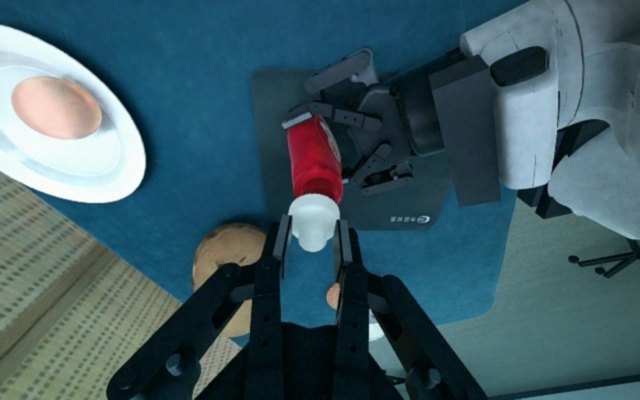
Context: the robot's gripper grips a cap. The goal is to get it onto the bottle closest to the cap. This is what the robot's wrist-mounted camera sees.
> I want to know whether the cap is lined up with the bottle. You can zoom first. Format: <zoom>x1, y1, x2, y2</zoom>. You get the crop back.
<zoom>260, 180, 360, 280</zoom>
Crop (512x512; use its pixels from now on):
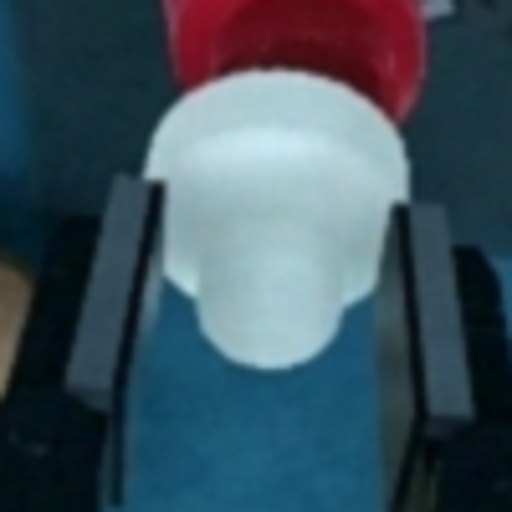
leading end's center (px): (277,171)
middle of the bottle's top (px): (304,109)
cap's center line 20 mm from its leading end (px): (271,269)
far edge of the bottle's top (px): (307,183)
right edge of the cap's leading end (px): (407,169)
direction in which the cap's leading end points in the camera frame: [0.02, -0.63, 0.78]
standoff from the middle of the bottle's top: 12 mm
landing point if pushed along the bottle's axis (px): (275,124)
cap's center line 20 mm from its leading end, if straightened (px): (281,264)
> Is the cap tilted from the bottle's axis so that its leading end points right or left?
right
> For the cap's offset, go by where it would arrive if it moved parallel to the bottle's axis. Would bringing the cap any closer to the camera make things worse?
No
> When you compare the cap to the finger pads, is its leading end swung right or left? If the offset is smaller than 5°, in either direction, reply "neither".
neither
